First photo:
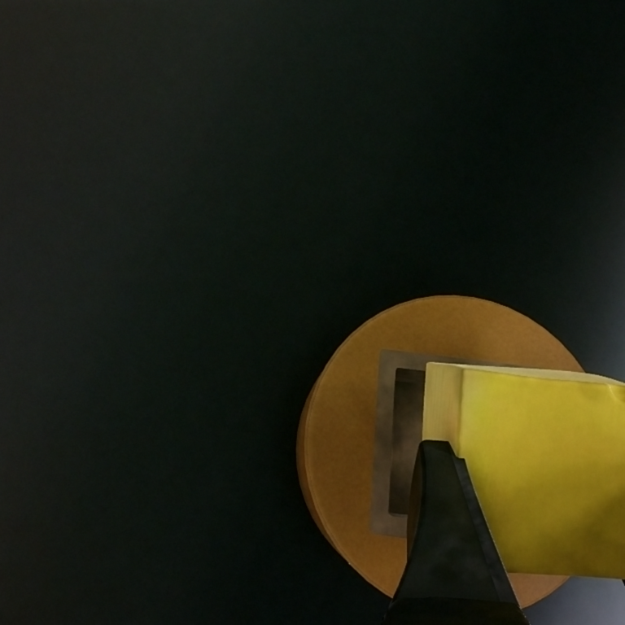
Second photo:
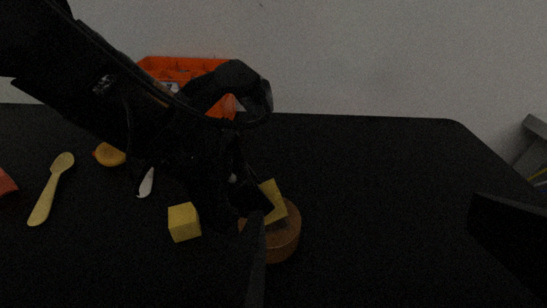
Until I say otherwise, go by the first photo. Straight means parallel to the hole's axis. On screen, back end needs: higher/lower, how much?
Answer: Higher, 12°
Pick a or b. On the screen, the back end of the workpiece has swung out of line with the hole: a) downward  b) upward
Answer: a
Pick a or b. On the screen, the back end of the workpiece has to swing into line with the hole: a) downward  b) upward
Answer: b
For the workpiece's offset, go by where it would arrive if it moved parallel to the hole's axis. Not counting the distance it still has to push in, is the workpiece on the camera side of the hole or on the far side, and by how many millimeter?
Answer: On the far side, 2.3 mm.
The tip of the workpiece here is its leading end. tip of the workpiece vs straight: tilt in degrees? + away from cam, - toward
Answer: +7°
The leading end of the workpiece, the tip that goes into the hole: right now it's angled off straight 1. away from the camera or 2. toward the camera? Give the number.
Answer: 1
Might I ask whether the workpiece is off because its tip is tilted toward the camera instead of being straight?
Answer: No
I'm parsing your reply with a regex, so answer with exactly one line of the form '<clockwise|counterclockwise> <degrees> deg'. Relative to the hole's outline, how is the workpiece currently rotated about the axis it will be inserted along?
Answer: counterclockwise 2 deg
